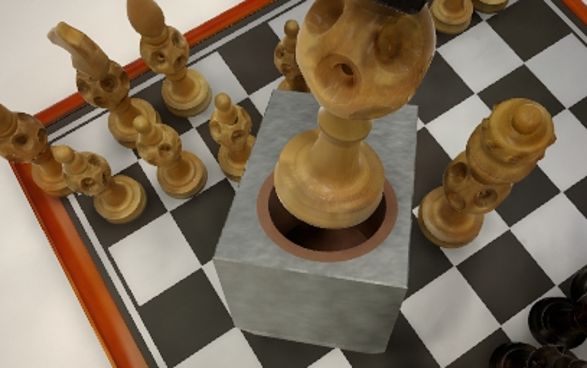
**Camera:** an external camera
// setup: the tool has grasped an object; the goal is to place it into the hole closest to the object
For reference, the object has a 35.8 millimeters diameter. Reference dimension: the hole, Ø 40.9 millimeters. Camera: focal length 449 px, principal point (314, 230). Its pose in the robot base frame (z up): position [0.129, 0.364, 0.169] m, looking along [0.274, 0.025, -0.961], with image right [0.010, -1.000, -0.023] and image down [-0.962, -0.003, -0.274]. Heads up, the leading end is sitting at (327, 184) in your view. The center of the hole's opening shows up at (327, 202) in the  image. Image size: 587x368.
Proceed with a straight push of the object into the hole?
No. Tilt the object's tail end 7.8° left and 3.5° away from the camera, pivoting on its leading end. Then slide it straight in.
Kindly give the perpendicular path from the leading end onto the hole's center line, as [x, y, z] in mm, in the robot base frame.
[0.2, 0.0, -0.1]
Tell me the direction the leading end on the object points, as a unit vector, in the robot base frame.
[-0.27, 0.16, -0.95]
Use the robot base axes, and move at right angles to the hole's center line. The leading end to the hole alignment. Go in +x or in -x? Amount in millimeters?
0 mm
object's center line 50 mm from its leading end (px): (362, 56)
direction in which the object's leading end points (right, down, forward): [-0.14, 0.52, 0.84]
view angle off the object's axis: 38.7°
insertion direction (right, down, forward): [-0.01, 0.58, 0.81]
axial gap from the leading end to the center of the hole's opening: 9 mm
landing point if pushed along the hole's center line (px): (327, 202)
